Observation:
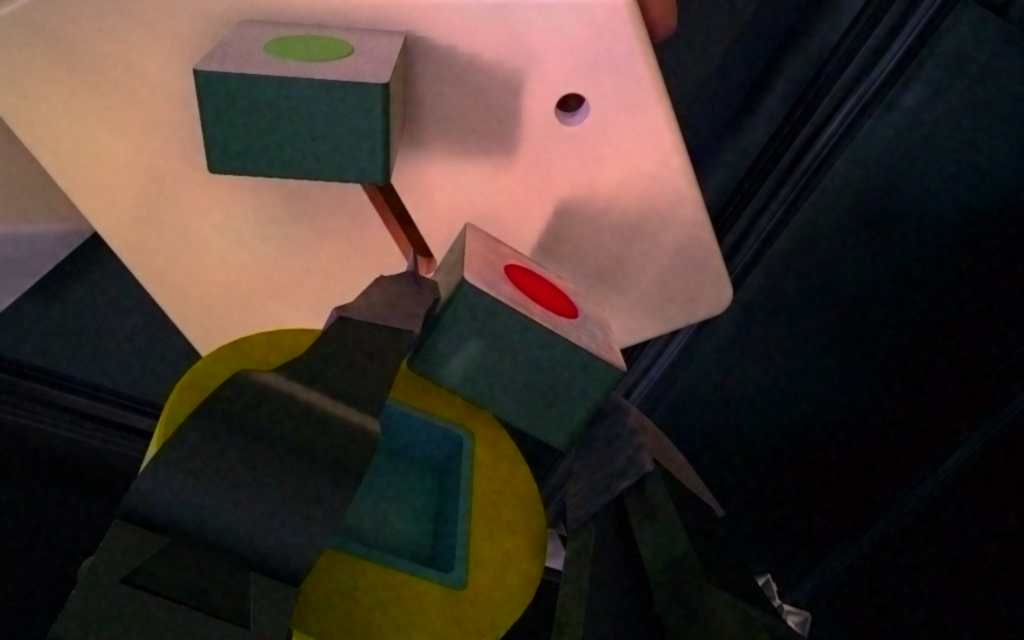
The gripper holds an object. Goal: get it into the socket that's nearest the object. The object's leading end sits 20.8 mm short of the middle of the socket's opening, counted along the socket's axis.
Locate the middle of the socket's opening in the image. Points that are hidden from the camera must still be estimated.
(373, 466)
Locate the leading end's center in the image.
(486, 370)
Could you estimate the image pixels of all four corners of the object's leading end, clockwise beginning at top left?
(417, 295), (551, 370), (566, 456), (403, 369)
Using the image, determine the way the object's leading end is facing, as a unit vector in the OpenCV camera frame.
[-0.54, 0.78, 0.32]
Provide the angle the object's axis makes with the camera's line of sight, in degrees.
67 deg
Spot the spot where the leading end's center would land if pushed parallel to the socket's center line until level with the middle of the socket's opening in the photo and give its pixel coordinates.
(444, 433)
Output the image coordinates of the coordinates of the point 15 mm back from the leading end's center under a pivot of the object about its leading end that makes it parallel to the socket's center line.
(520, 319)
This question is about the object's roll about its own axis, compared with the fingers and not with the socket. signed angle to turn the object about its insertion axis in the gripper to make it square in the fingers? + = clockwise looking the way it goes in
-2°
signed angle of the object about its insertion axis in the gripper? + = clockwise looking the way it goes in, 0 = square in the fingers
+2°
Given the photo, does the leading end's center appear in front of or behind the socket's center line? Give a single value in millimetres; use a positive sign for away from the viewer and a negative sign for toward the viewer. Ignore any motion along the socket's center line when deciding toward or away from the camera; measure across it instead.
20.9
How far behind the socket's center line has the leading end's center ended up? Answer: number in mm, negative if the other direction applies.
20.9
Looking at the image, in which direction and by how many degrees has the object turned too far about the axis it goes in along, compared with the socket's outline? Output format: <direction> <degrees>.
clockwise 4
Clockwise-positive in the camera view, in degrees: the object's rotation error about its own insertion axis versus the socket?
4°
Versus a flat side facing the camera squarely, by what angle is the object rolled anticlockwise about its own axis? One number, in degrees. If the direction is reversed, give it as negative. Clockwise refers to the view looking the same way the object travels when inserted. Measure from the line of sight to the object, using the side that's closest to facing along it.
16
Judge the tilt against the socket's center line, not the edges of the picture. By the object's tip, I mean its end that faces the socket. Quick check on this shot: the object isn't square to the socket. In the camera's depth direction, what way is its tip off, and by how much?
Toward the camera, 11°
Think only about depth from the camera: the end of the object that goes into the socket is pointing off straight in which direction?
Toward the camera
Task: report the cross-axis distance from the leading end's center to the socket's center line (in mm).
22.7 mm
